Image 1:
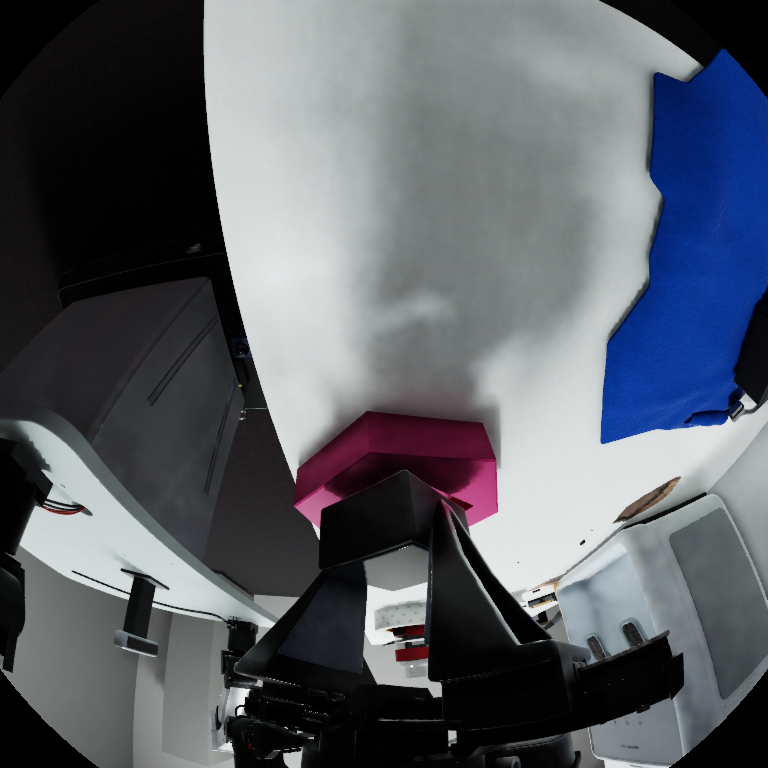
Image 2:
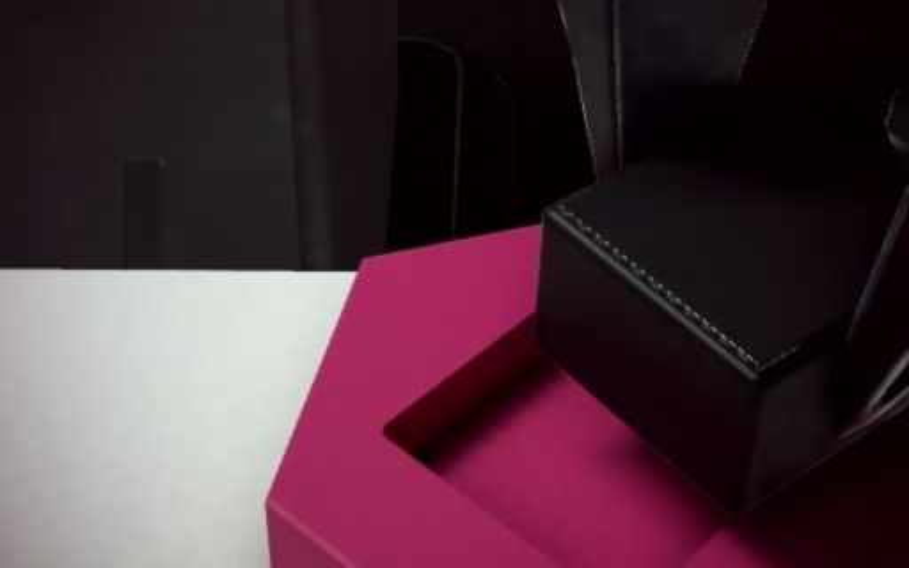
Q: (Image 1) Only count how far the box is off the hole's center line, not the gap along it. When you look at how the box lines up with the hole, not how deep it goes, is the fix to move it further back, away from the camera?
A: Yes
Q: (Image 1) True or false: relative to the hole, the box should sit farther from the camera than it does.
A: True
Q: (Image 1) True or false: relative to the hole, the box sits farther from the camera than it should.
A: False
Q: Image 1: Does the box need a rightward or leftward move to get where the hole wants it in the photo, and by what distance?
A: Rightward, 5 mm
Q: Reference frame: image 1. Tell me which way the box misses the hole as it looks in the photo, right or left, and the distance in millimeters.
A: Left, 5 millimeters
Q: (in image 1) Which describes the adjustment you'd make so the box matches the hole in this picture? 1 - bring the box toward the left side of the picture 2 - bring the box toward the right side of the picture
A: 2
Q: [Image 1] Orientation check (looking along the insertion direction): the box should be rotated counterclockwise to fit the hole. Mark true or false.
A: True
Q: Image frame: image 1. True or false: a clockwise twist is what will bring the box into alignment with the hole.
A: False
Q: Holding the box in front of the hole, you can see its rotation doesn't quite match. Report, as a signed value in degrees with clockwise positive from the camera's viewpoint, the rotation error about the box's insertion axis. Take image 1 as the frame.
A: +8 degrees
